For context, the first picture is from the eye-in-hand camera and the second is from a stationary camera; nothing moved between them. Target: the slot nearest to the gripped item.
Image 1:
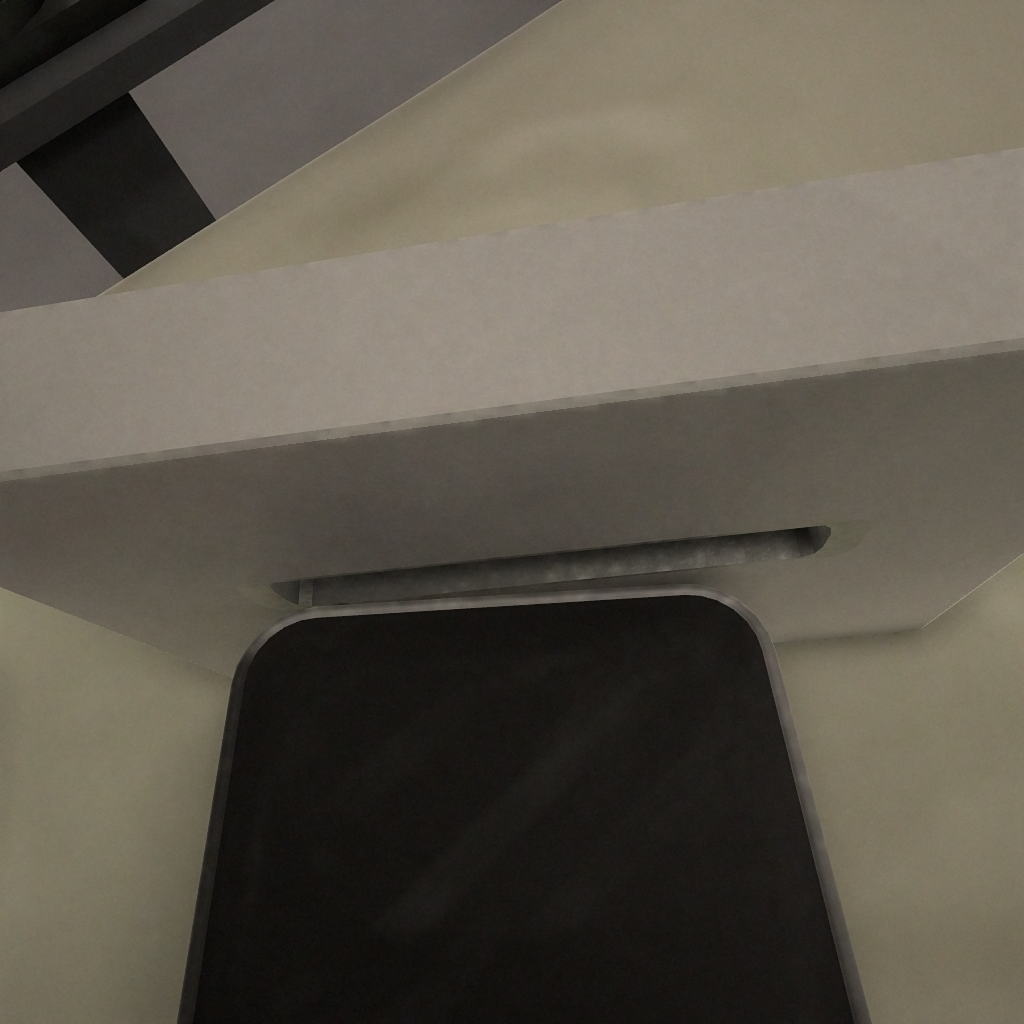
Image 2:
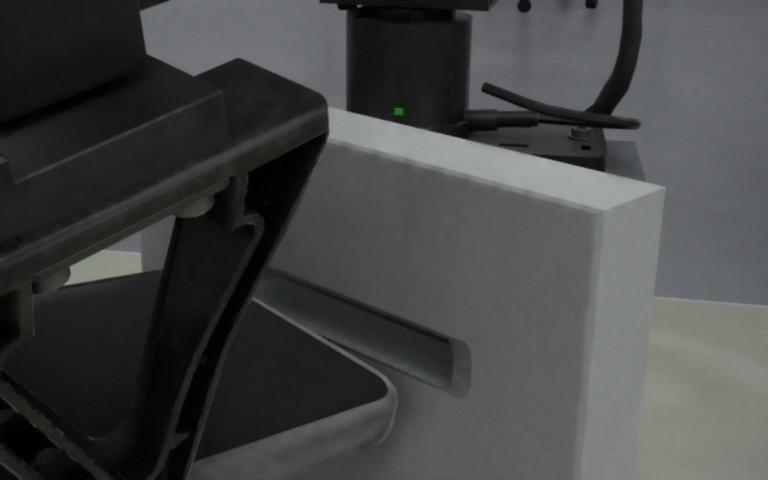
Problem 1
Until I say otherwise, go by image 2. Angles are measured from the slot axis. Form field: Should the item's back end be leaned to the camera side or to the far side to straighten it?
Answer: The back end should be leaned 5° to the far side.

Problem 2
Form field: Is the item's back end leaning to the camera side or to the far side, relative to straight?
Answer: The back end leans 5° to the camera side.

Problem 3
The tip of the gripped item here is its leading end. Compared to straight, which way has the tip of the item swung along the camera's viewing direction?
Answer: Away from the camera

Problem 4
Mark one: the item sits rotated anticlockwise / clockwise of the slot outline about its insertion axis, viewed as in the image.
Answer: clockwise

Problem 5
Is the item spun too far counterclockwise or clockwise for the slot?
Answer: Clockwise

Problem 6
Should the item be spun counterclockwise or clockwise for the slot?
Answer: Counterclockwise

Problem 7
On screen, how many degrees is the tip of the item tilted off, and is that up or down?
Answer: 5°, down

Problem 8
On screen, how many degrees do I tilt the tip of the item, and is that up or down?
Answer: 5°, up

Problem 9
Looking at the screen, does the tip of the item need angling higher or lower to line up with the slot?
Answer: Higher

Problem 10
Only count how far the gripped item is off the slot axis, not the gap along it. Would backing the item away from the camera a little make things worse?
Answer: Yes

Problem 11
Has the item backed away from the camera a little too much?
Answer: Yes

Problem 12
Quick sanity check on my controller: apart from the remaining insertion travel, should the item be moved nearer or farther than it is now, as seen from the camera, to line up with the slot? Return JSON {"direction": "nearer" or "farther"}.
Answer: {"direction": "nearer"}

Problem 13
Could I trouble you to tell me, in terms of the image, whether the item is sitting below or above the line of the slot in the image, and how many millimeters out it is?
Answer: Below, 4 mm
